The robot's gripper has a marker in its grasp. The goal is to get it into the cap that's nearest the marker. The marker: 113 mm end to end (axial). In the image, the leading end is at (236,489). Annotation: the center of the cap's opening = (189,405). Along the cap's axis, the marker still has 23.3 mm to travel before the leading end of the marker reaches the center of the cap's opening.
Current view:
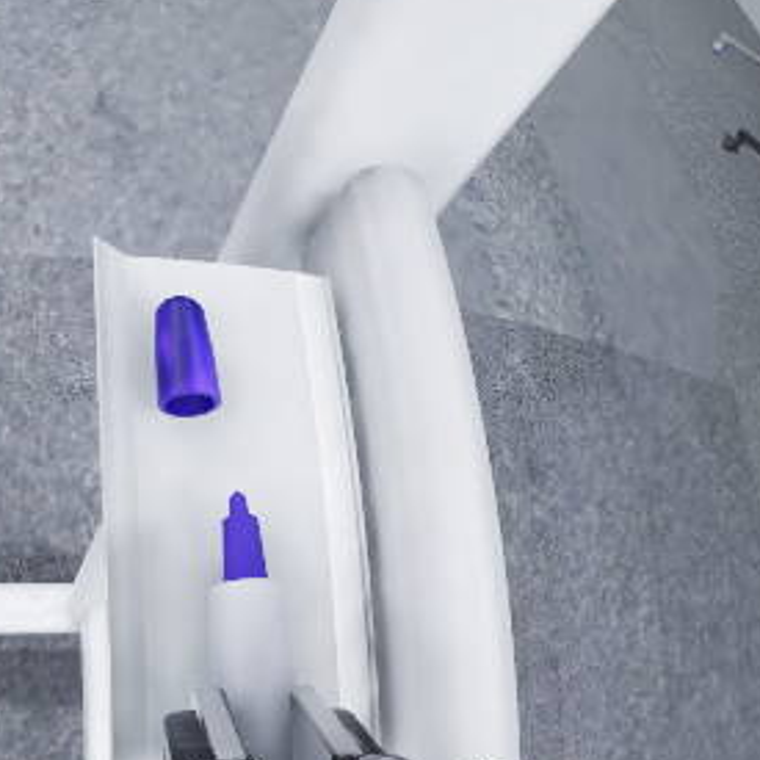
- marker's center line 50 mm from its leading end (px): (257,714)
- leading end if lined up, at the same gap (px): (199,496)
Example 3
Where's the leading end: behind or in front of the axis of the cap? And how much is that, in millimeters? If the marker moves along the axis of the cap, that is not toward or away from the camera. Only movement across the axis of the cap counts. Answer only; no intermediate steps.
in front, 3.1 mm
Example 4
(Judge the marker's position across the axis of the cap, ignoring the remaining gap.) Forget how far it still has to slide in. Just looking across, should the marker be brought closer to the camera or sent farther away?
farther away
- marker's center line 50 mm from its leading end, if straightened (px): (256,714)
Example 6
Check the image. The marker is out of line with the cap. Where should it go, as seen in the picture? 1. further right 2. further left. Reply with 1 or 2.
2
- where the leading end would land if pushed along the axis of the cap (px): (225,395)
